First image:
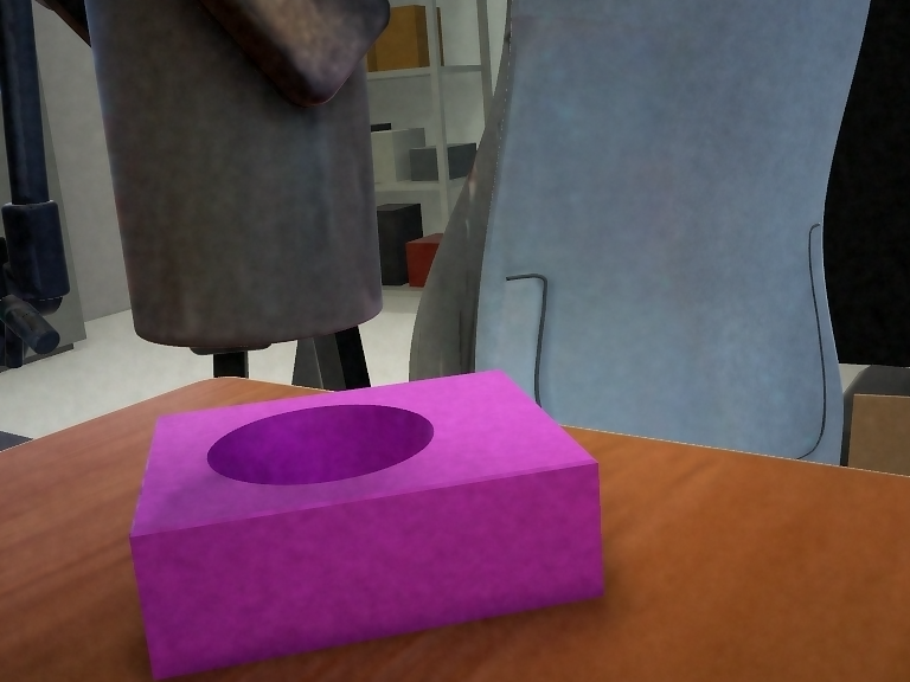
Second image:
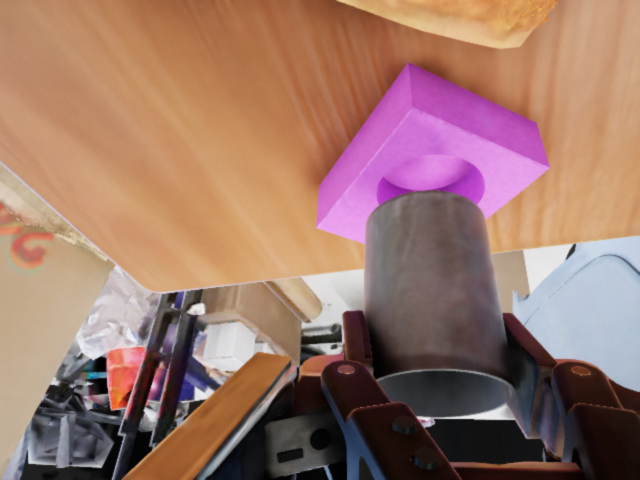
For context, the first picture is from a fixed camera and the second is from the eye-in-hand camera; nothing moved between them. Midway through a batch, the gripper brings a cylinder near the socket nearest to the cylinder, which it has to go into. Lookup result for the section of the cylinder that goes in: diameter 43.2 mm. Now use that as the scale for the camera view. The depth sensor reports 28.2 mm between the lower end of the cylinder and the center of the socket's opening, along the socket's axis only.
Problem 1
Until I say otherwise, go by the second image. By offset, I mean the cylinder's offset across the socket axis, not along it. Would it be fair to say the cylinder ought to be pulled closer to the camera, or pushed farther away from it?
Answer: pushed

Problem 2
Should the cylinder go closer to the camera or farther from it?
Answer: Farther

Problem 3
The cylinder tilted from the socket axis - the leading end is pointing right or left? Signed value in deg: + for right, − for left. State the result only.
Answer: 1

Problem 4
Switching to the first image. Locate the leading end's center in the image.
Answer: (262, 317)

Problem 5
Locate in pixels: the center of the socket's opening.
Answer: (321, 440)

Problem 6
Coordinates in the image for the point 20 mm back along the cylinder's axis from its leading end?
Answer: (249, 204)

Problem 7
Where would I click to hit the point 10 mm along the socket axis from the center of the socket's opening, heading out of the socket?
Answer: (316, 391)

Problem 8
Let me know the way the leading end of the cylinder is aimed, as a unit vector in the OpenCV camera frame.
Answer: [0.06, 0.97, 0.24]

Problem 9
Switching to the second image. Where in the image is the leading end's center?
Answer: (424, 228)

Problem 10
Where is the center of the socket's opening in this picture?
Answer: (429, 193)

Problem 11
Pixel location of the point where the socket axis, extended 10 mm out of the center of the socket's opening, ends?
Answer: (431, 211)

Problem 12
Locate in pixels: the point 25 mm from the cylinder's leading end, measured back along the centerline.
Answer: (428, 287)

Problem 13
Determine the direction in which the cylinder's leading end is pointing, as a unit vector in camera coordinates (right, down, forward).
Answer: [0.06, -0.82, 0.57]

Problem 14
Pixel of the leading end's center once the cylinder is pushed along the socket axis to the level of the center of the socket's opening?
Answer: (419, 171)

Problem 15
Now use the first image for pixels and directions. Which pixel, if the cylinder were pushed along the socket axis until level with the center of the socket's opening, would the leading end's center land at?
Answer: (281, 466)
